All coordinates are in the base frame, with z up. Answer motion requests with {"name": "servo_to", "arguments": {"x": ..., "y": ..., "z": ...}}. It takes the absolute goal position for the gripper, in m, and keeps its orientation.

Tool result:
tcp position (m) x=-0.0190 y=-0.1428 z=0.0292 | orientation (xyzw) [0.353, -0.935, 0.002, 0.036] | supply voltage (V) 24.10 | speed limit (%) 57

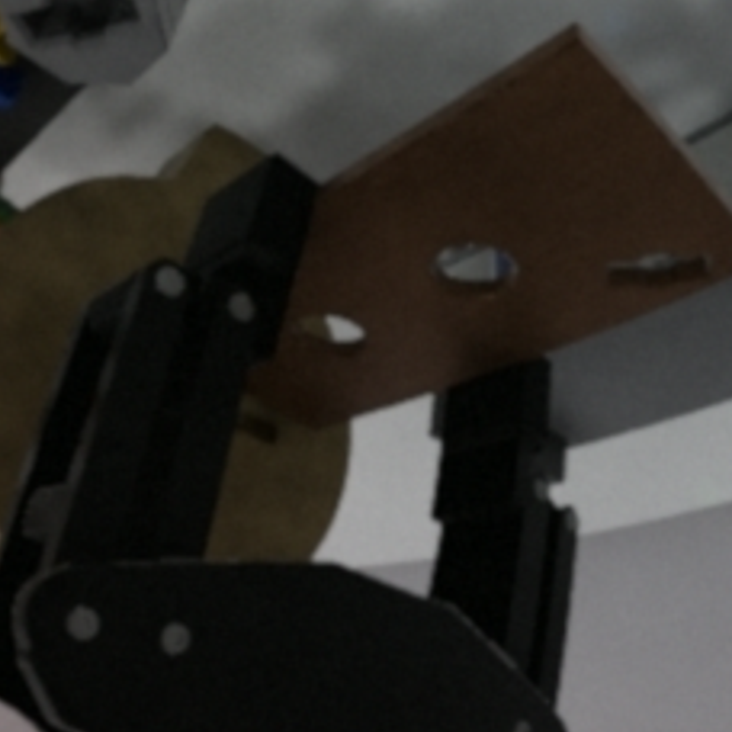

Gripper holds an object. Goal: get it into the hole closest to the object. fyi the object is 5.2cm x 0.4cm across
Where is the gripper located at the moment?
x=-0.0190 y=-0.1428 z=0.0292
